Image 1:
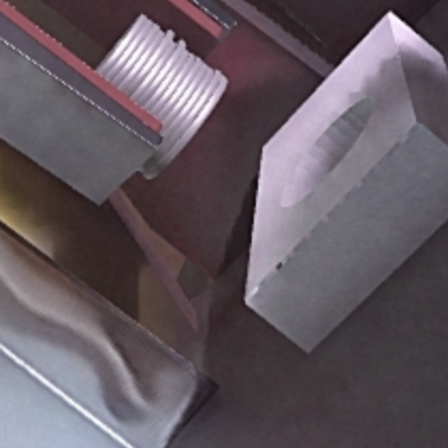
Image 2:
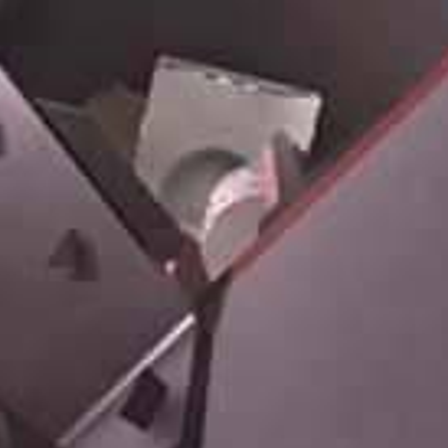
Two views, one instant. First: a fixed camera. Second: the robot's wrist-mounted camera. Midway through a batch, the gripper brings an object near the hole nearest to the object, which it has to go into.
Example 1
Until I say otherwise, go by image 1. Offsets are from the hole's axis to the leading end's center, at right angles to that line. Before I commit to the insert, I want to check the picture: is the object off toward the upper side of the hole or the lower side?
It's off toward the lower side in the picture.

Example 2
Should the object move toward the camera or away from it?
away
